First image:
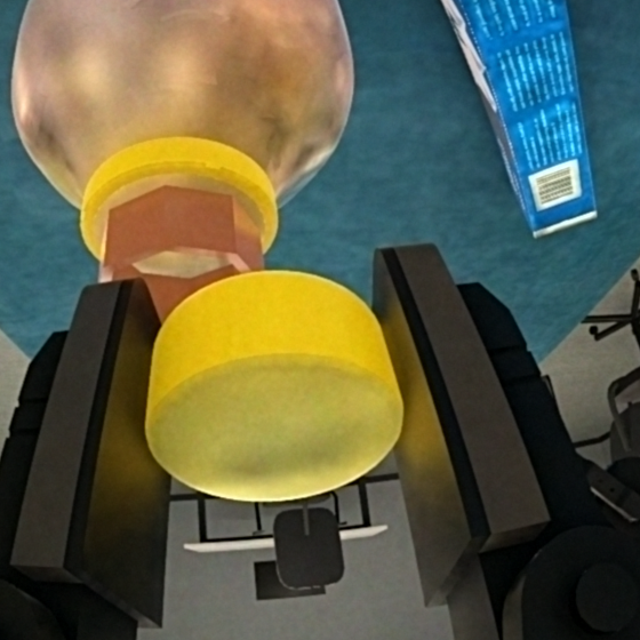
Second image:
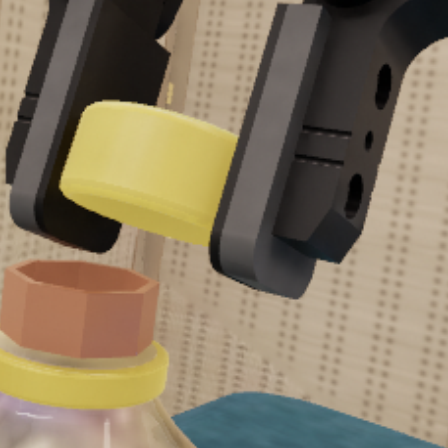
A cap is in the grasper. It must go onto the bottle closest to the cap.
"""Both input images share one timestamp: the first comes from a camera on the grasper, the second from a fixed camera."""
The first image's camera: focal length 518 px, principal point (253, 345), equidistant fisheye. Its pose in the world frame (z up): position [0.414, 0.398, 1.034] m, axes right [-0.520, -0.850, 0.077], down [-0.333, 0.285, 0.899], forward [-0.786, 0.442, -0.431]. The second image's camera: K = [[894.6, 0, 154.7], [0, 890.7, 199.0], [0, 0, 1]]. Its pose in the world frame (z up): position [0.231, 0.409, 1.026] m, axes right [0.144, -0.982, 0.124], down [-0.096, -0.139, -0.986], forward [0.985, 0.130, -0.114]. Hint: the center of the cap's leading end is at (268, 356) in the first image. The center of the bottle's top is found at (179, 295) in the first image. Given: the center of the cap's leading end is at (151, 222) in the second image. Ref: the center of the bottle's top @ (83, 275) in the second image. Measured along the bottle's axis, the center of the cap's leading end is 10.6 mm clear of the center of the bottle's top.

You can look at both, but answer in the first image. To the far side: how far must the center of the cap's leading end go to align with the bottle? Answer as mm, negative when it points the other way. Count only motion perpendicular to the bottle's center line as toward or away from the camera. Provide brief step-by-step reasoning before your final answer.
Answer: The first image: leading end at (268, 356), bottle at (179, 295)
The second image: leading end at (151, 222), bottle at (83, 275)
Let g be the gap along the axis, d the offset away from the first image's camera, and s the offset to the right in the first image
s ≈ 11.5 mm
In the first image it looks 7.8 mm out along the axis: 0.85 g + 0.52 d - 0.05 s = 7.8
In the second image it looks 8.9 mm out along the axis: 0.98 g - 0.15 d - 0.15 s = 8.9
Solving: g = 10.6 mm, d = -1.3 mm
Answer: 1.3

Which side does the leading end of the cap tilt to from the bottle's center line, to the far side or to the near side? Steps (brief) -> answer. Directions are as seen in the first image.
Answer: If it were straight, the cap would be seen about 66° from end-on
It's seen about 48° from end-on
Its rear end leans 66 - 48 = 18° to the near side, so its leading end points to the far side
Answer: Far side
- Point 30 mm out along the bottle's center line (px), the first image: (185, 515)
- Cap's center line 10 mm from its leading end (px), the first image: (274, 419)
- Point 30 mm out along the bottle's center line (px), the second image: (105, 83)
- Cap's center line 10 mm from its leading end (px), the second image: (171, 158)
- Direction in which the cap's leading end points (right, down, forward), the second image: [-0.30, 0.94, -0.15]
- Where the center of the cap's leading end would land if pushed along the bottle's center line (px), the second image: (142, 291)
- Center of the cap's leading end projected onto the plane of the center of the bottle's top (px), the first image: (261, 286)
